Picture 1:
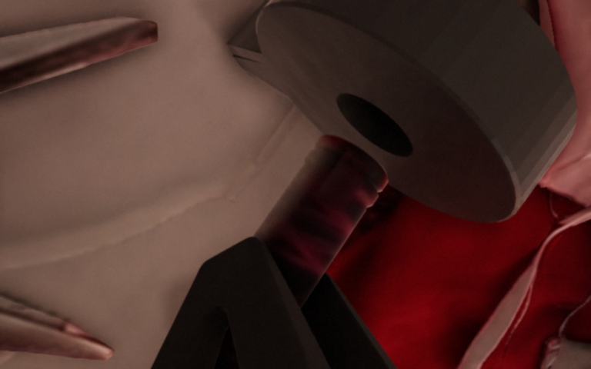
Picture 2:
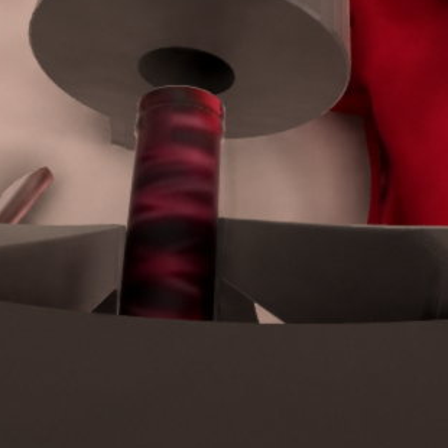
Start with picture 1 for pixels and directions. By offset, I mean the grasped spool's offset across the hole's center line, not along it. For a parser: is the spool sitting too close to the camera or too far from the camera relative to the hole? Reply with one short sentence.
It is too close to the camera.

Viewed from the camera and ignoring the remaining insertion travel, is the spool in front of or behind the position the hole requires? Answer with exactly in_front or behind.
in_front

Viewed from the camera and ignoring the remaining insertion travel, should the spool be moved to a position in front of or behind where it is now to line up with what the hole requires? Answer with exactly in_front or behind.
behind

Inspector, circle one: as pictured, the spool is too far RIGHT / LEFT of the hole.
Right

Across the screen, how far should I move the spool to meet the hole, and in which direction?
1.1 mm to the left

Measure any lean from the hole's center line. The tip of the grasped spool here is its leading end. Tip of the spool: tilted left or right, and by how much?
Left by 5°

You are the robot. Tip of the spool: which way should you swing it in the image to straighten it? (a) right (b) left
a

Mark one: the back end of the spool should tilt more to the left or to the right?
left
